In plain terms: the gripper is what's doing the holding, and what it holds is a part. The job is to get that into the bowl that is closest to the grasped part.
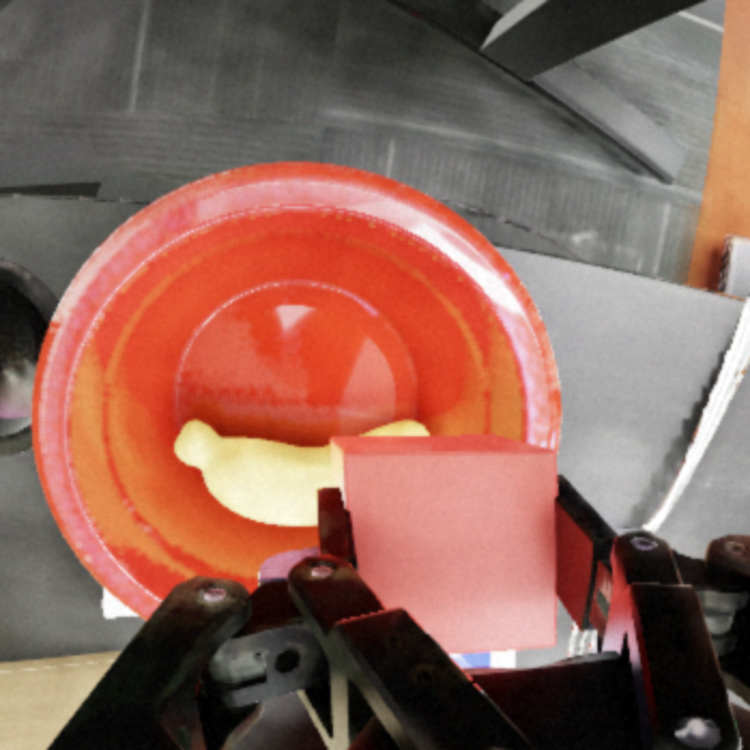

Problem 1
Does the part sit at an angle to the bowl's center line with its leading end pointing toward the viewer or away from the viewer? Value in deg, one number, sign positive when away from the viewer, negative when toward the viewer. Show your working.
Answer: If it were straight, the part would be seen about 29° from end-on
It's seen about 15° from end-on
Its rear end leans 29 - 15 = 14° toward the viewer, so its leading end points away from the viewer
Answer: 14

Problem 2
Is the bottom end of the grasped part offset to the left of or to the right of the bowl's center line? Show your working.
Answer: Leading end at (418, 516), bowl at (298, 452)
Gap along the axis ≈ 29.7 mm
Pushed straight in, it lands at (403, 475)
Its miss has a component of 97.4 px to the right
Scale that way ≈ 3.13 px/mm
Offset = 97.4 / 3.13 = 31.1 mm
Answer: right

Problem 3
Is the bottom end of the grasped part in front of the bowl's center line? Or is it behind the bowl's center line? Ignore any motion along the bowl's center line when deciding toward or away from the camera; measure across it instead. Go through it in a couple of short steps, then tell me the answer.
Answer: Leading end at (418, 516), bowl at (298, 452)
Gap along the axis ≈ 29.7 mm
Pushed straight in, it lands at (403, 475)
Its miss has a component of 45.7 px away from the viewer
Scale that way ≈ 2.88 px/mm
Offset = 45.7 / 2.88 = 15.9 mm
Answer: behind

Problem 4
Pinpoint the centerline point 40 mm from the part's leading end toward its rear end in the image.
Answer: (447, 551)

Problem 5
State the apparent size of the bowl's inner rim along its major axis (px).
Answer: 454 px

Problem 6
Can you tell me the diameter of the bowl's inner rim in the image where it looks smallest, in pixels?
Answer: 423 px

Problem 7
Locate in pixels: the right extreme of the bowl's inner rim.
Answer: (523, 401)

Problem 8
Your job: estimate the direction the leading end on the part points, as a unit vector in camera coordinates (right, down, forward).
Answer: [-0.03, -0.11, 0.99]

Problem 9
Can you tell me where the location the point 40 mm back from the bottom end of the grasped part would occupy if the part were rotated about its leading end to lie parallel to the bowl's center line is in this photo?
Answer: (447, 592)
